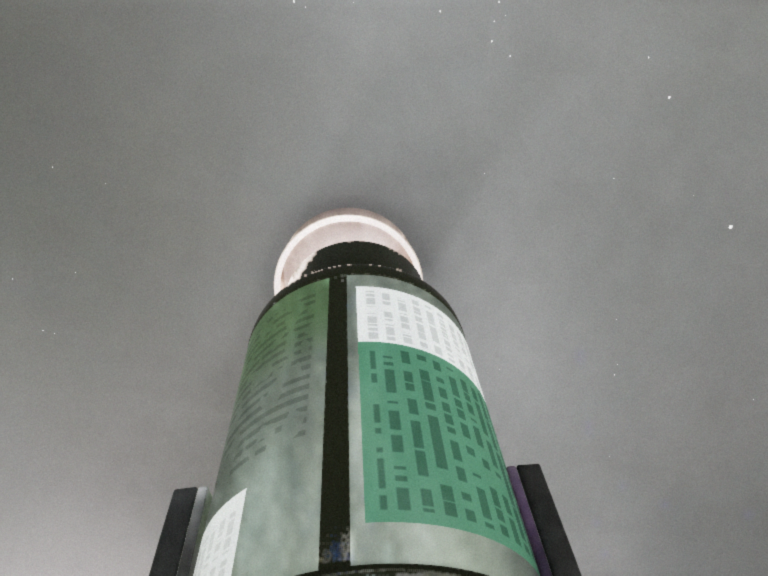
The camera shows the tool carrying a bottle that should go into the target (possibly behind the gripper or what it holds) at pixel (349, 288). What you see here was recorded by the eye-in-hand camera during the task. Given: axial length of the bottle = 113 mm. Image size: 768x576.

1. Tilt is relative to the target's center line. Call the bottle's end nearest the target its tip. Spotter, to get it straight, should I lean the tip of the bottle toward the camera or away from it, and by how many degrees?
Away from the camera, 15°
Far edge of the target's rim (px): x=350, y=351
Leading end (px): x=356, y=301
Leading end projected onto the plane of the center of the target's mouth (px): x=355, y=294
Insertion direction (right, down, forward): [-0.06, -0.31, 0.95]
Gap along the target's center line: 8 mm
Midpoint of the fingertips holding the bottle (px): x=363, y=482
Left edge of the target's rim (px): x=279, y=289
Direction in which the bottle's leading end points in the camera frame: [-0.07, -0.55, 0.83]
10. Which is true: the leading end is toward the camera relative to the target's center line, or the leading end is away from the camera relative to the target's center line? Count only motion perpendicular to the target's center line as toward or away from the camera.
Away
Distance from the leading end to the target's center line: 3 mm
